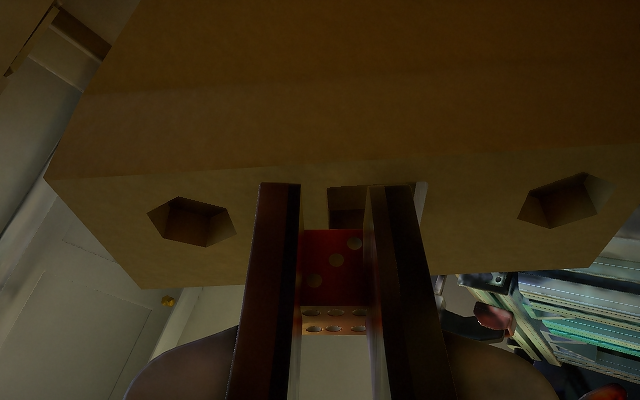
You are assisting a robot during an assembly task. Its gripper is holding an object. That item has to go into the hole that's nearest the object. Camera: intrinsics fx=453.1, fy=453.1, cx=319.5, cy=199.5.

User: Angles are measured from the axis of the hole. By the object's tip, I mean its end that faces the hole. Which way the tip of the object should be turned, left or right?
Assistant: It should be turned to the left.
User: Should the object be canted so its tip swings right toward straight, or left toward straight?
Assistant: Left
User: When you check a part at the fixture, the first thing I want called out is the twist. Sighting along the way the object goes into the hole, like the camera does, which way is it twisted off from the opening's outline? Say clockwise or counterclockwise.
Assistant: clockwise
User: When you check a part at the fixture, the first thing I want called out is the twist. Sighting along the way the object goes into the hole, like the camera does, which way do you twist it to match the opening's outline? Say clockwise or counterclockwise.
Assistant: counterclockwise
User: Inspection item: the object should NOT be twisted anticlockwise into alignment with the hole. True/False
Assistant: False
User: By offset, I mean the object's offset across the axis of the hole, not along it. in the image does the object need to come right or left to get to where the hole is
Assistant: right
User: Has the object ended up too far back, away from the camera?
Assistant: No
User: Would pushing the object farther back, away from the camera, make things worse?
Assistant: No
